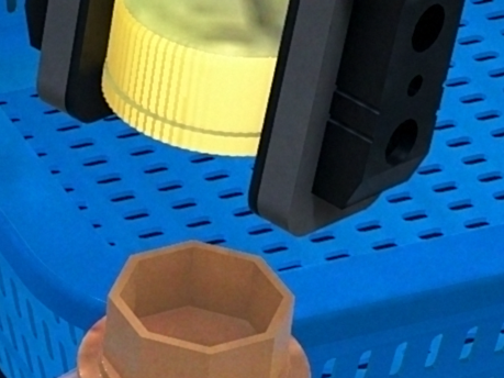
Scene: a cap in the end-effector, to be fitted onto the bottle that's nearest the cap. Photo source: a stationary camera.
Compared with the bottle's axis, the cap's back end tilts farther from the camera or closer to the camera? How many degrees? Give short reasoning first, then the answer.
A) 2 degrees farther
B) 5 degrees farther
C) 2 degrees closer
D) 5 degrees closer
Bottom at (218, 97)
10 mm back along its center line: (228, 29)
If it were straight, that would be at (225, 32)
The difference has a component of 3.9 px farther from the camera
At about 4.28 px/mm, that's 3.9 / 4.28 = 0.9 mm
Its back end leans asin(0.9 / 10) = 5° that way, so its bottom points closer to the camera
Answer: B
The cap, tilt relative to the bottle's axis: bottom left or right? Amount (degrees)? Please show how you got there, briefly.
Bottom at (218, 97)
10 mm back along its center line: (228, 29)
If it were straight, that would be at (225, 32)
The difference has a component of 2.9 px right
At about 7.84 px/mm, that's 2.9 / 7.84 = 0.4 mm
Its back end leans asin(0.4 / 10) = 2° that way, so its bottom points left
Answer: Left, 2 degrees
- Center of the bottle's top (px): (201, 295)
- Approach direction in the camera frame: [-0.06, 0.78, 0.62]
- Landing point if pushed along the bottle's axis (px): (200, 294)
